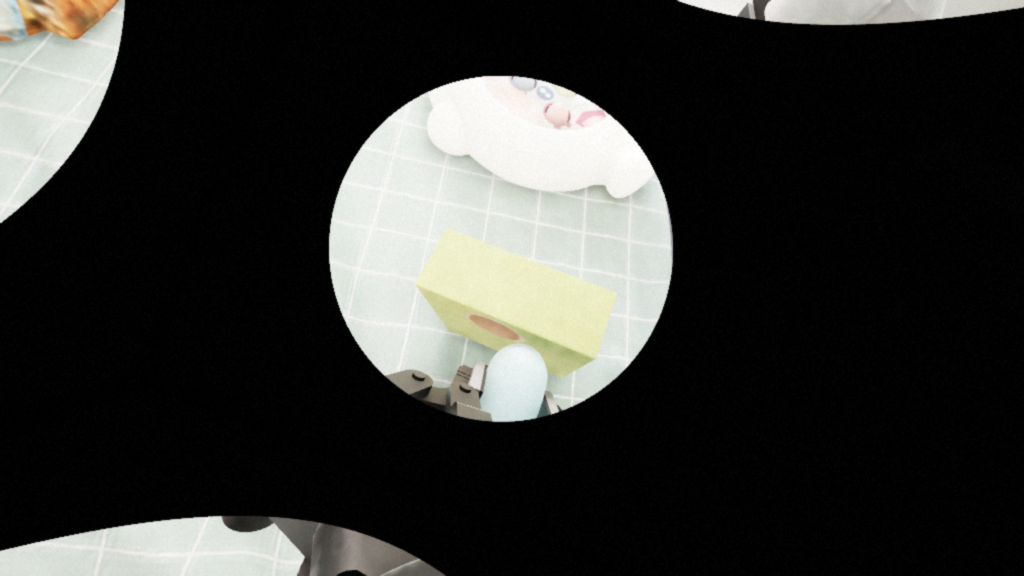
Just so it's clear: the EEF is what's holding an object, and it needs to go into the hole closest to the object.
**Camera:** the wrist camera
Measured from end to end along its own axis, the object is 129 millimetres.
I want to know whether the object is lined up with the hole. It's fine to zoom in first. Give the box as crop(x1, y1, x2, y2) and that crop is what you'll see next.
crop(420, 260, 640, 480)
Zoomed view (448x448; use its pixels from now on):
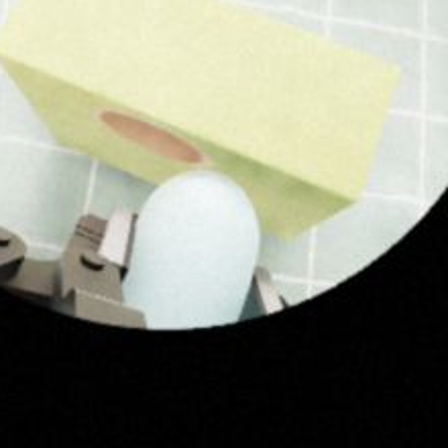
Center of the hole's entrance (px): [151, 138]
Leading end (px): [219, 174]
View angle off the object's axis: 75°
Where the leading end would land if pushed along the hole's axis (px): [224, 160]
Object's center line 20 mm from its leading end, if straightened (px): [189, 248]
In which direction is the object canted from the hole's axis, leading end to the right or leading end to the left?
Left
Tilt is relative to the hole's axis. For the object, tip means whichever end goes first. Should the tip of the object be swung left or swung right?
It should be swung right.
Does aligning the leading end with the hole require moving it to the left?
Yes
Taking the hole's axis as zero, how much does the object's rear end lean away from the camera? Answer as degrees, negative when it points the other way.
-4
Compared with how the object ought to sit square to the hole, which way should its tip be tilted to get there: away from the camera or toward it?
Toward it
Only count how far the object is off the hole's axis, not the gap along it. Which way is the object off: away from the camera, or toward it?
toward
